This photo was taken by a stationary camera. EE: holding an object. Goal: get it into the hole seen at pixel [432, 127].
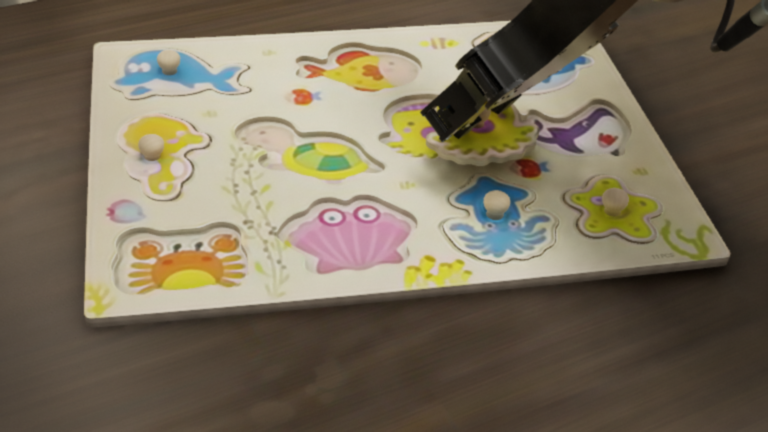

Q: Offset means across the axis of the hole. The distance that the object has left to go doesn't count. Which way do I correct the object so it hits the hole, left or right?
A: left

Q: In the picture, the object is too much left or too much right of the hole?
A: Too much right

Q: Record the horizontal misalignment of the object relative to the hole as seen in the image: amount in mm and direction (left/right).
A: 24.8 mm right

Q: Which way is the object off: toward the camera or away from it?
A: Toward the camera, 16.7 mm.

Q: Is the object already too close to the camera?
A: Yes

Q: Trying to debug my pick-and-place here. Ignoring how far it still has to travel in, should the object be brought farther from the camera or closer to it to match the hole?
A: Farther

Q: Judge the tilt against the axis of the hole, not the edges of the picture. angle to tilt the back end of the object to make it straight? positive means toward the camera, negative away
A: -3.4°

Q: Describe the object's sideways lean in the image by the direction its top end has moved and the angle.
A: Right, 1.6°

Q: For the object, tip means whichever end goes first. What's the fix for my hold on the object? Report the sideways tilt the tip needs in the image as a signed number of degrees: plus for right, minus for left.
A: 1.6°
